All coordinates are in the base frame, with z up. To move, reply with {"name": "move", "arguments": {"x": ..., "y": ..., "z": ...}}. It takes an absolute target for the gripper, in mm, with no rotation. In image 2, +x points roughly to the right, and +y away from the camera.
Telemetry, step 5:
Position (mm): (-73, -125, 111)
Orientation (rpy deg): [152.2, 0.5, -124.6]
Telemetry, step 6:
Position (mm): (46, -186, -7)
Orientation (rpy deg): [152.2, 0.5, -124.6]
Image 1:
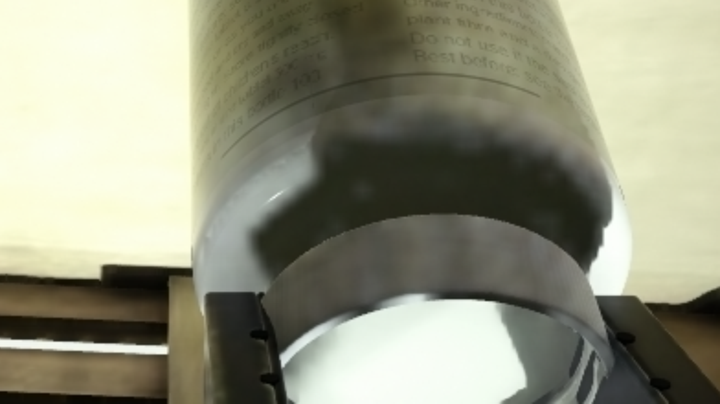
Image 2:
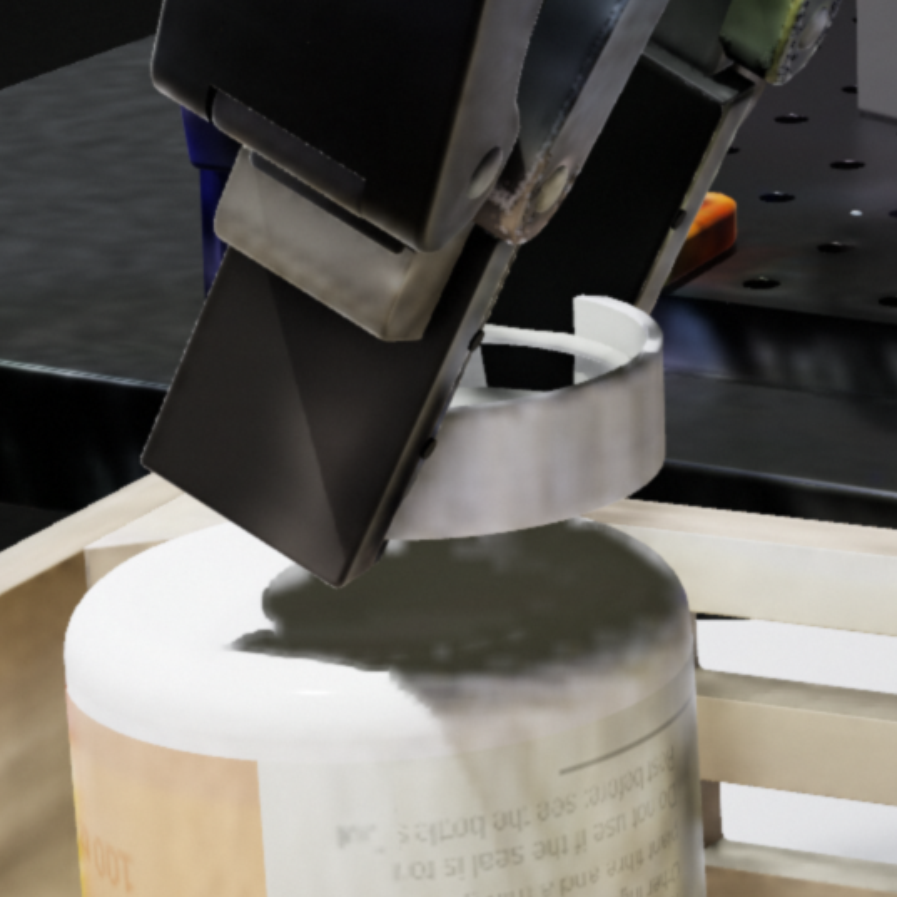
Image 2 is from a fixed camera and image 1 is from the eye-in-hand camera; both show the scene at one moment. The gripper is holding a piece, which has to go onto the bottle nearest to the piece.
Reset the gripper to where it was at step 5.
{"name": "move", "arguments": {"x": -73, "y": -125, "z": 111}}
